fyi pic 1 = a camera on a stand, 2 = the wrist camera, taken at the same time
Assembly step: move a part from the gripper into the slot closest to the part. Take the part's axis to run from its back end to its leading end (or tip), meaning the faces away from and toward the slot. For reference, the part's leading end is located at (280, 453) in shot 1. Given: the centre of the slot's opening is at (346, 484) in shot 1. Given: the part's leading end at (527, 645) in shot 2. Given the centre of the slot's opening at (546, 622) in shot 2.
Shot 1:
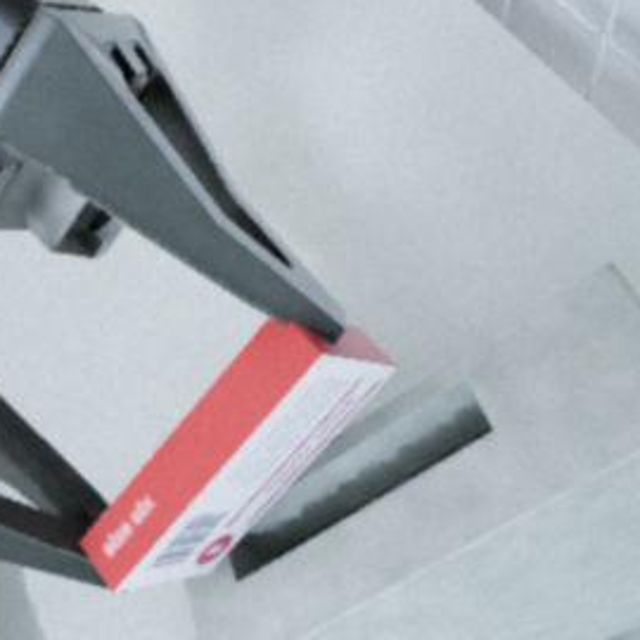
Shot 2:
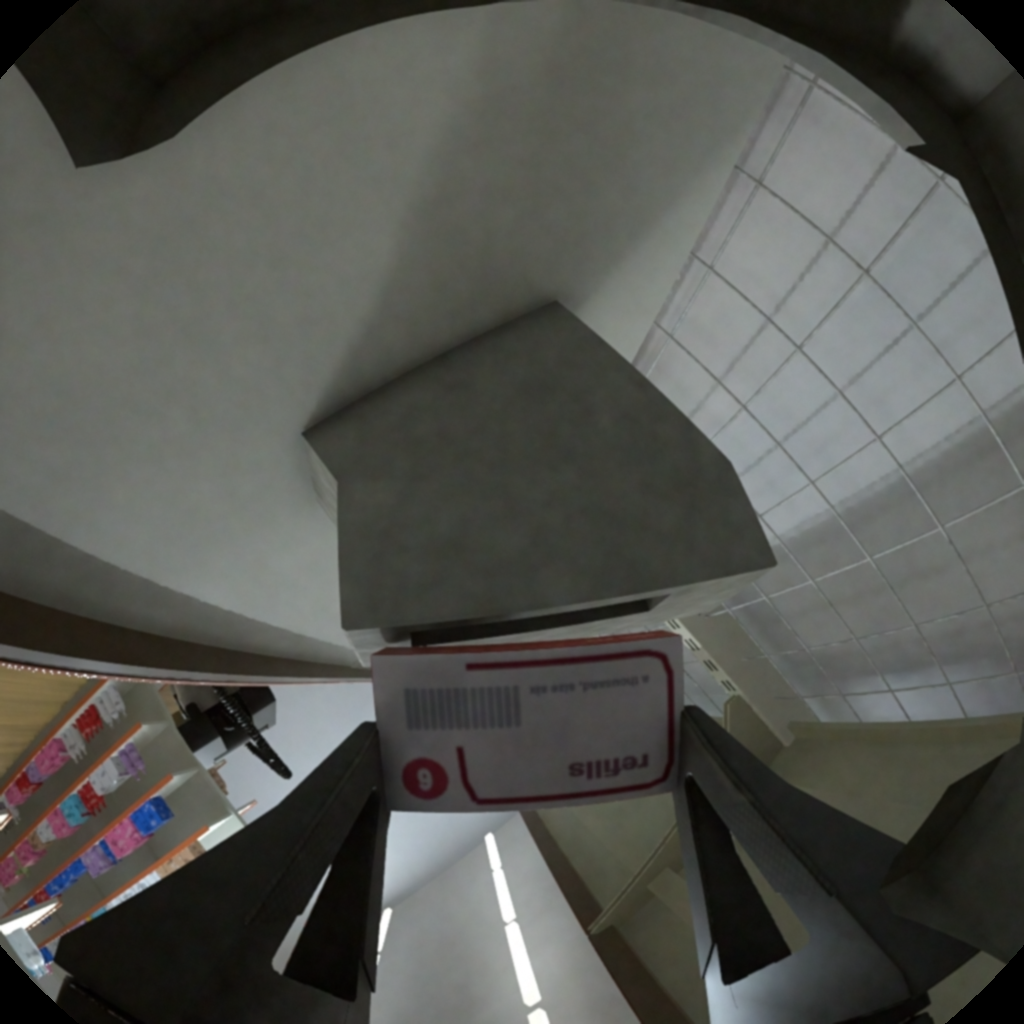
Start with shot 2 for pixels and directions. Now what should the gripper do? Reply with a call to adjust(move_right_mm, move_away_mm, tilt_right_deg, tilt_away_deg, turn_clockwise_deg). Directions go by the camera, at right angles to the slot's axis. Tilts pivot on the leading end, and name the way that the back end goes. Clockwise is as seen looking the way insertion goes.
adjust(5.5, 12.8, 9, -19, 13)
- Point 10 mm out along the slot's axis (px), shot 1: (321, 468)
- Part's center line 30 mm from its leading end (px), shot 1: (209, 454)
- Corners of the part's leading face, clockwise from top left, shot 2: (369, 654), (385, 646), (663, 629), (682, 634)
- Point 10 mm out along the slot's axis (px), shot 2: (555, 661)
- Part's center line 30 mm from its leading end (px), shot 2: (534, 773)
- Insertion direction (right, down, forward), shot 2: [-0.20, -0.85, 0.48]
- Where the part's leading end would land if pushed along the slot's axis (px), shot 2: (520, 613)
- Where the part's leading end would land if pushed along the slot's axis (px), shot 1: (299, 464)

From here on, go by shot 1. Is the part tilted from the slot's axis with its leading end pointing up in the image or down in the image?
Up

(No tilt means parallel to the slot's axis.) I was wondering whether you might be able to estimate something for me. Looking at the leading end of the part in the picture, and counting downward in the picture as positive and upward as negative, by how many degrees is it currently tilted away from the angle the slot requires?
-14.3°
